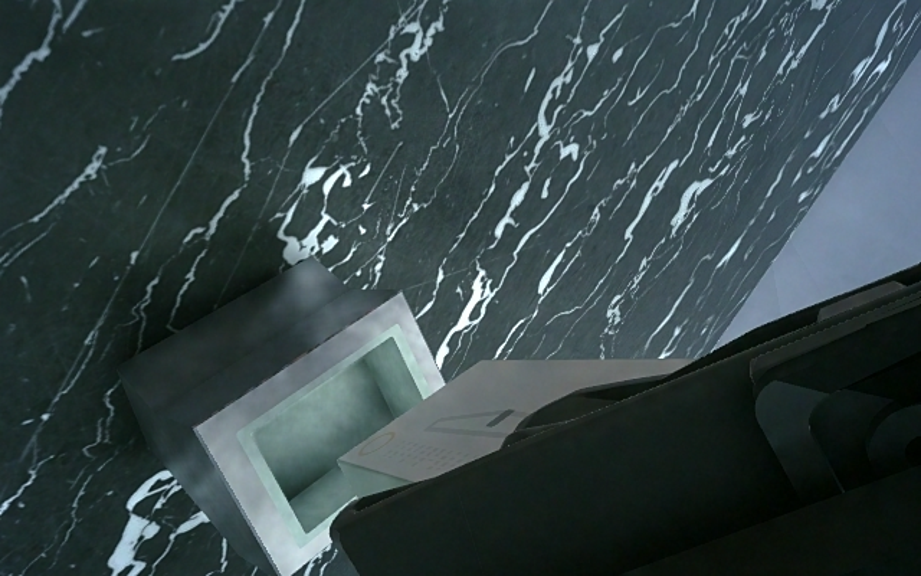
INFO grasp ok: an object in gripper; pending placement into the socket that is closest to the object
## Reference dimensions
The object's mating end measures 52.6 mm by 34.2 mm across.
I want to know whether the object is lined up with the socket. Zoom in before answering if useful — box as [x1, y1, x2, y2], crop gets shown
[220, 146, 650, 576]
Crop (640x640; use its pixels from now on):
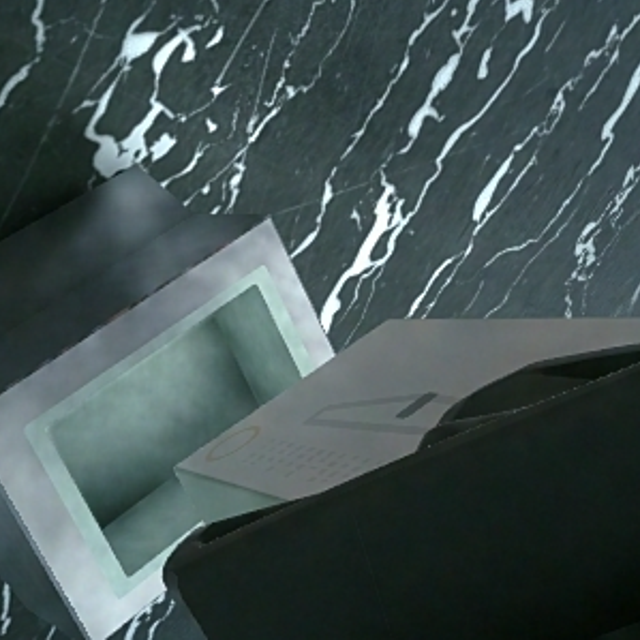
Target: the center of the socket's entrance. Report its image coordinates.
[194, 426]
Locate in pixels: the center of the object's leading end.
[326, 464]
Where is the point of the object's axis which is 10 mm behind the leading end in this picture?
[349, 470]
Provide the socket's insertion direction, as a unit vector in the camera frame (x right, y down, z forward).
[-0.58, 0.00, 0.81]
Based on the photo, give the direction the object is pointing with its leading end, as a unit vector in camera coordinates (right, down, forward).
[-0.44, 0.07, 0.90]
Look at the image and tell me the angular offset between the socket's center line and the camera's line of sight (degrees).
30
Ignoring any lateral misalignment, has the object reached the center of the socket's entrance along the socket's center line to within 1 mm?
No
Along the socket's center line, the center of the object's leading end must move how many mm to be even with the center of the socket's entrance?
35.1 mm
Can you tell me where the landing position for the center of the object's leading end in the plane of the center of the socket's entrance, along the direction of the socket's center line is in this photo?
[234, 439]
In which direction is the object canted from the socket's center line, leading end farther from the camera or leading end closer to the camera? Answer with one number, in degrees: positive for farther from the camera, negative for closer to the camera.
10
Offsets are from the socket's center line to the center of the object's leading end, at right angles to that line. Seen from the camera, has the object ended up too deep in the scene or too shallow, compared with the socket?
Too deep
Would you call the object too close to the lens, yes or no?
No
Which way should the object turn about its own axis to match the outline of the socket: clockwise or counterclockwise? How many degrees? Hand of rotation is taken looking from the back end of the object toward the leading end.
0°
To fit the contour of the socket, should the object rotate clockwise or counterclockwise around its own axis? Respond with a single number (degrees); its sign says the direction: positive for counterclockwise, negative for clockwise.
0
